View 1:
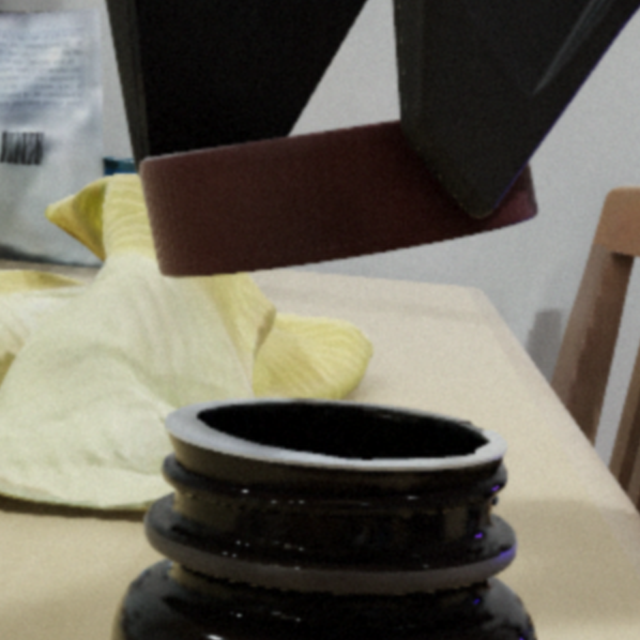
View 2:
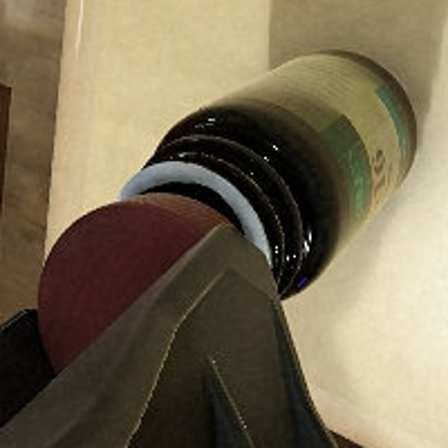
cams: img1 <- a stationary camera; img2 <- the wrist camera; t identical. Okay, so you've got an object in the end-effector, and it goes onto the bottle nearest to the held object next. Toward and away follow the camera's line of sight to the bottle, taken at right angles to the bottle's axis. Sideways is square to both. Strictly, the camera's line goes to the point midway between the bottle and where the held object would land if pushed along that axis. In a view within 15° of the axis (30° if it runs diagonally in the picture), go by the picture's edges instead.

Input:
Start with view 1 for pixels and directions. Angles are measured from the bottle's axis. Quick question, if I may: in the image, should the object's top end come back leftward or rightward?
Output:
It should come back 14° rightward.
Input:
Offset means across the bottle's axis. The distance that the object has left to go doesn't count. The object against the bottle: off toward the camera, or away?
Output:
away
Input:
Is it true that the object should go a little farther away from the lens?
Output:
No
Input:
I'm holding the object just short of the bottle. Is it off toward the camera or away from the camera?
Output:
It's off away from the camera.
